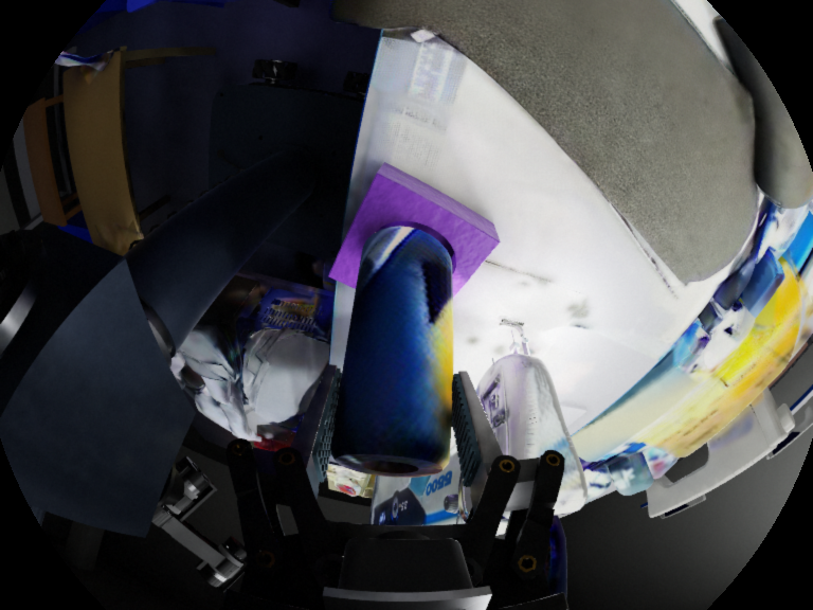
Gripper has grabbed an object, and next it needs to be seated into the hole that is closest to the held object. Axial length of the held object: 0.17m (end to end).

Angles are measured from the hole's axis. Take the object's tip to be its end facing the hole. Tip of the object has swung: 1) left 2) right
1
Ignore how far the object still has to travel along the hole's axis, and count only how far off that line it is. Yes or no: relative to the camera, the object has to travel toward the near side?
No
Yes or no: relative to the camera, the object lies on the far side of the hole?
No
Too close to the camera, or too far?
Too close.
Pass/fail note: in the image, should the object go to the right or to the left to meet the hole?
To the right
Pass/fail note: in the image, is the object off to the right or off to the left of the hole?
Off to the left
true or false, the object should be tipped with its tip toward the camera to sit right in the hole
false
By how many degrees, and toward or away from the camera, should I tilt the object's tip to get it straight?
3.1 degrees, away from the camera.
